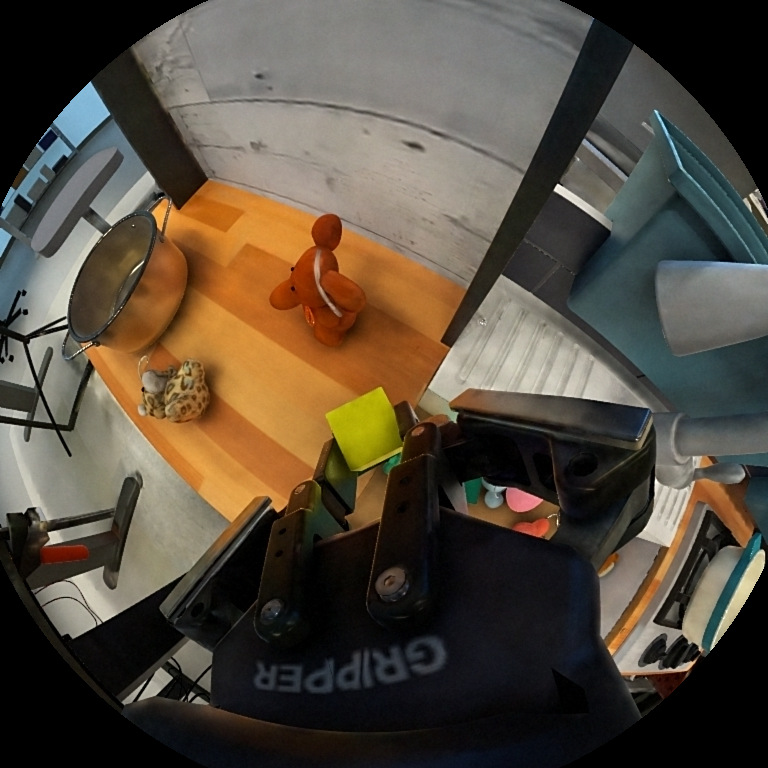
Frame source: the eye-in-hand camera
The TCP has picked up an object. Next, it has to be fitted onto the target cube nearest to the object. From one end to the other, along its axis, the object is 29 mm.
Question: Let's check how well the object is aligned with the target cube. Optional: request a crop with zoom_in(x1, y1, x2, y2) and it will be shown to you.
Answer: zoom_in(280, 360, 440, 520)
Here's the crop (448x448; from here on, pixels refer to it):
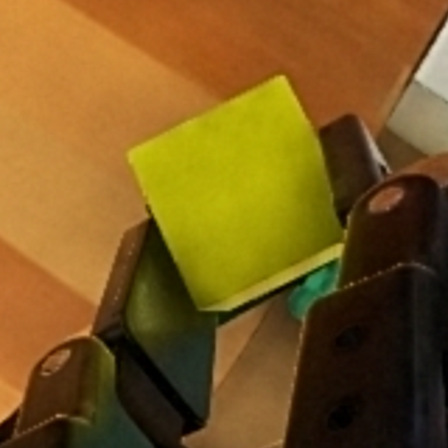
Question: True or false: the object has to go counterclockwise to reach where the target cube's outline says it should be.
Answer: True.
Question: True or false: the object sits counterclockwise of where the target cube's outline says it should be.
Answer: False.
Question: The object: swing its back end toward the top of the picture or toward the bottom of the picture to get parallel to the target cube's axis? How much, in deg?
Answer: Down, 7°
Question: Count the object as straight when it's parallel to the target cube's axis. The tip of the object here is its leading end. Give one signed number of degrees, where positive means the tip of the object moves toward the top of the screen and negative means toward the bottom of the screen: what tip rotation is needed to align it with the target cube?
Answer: 7
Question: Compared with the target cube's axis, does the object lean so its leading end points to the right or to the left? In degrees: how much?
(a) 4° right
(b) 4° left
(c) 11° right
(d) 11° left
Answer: a
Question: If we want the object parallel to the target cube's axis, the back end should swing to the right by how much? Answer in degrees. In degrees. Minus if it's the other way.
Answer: +4
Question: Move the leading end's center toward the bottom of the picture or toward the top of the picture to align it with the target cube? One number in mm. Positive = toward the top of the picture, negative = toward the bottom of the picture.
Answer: -4
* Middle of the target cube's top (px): (240, 233)
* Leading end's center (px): (261, 212)
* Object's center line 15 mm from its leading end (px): (252, 202)
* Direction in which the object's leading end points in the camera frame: [0.08, 0.29, 0.95]
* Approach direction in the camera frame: [0.01, 0.17, 0.98]
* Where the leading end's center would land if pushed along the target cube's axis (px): (263, 212)
